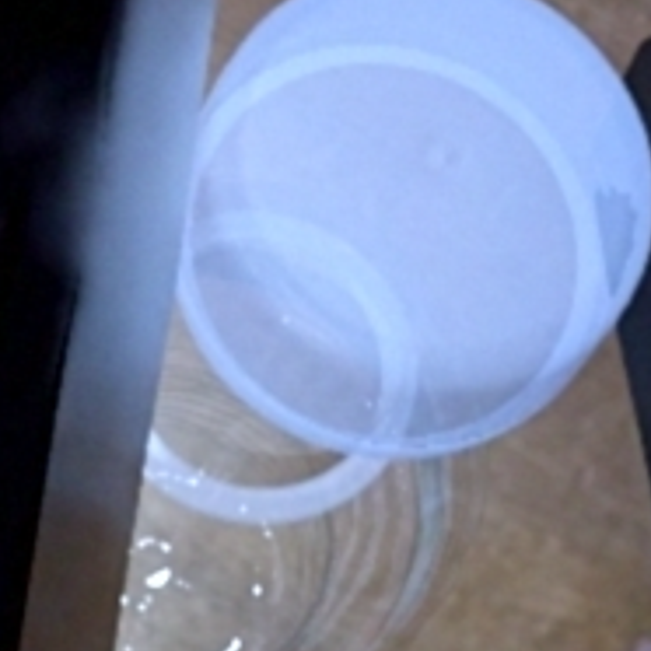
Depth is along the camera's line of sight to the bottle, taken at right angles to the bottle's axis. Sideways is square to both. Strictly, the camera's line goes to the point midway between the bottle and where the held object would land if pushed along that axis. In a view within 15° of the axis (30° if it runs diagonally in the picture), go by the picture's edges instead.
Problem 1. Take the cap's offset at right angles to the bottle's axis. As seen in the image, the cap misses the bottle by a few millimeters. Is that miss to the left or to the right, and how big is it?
To the right, 4 mm
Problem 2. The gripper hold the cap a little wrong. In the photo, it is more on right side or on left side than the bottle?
Right side
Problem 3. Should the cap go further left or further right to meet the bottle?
left
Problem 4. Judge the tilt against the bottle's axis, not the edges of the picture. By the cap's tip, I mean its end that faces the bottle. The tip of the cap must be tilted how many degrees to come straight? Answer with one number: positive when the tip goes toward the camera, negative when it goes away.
+4°
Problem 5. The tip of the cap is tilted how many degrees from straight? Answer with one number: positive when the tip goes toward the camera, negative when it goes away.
-4°
